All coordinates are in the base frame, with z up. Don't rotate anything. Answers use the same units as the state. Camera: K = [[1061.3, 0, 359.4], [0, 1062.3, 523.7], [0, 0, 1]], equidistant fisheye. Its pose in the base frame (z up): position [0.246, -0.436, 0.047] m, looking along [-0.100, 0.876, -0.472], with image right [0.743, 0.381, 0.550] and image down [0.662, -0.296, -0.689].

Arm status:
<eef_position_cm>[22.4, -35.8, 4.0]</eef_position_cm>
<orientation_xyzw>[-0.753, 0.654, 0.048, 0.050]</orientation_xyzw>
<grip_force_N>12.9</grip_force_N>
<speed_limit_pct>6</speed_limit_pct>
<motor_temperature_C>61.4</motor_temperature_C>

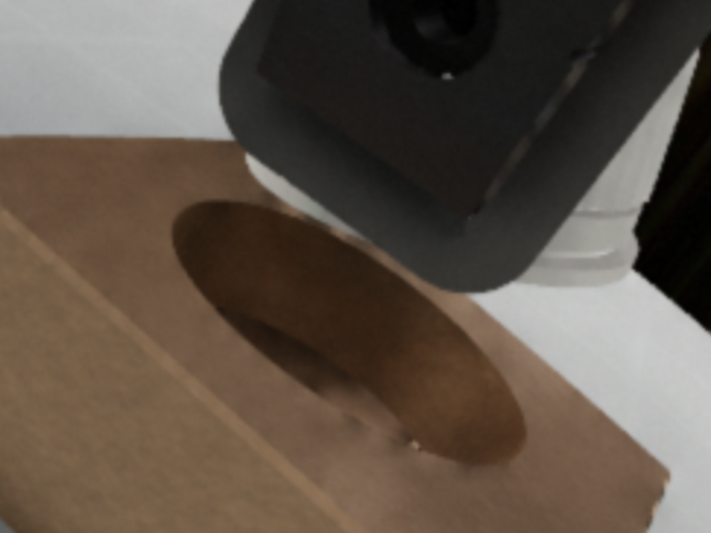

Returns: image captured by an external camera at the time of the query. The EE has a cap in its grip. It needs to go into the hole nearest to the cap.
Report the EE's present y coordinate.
-35.8 cm
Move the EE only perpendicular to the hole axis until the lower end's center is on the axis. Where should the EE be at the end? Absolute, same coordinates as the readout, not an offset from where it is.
[22.4, -35.8, 4.0]
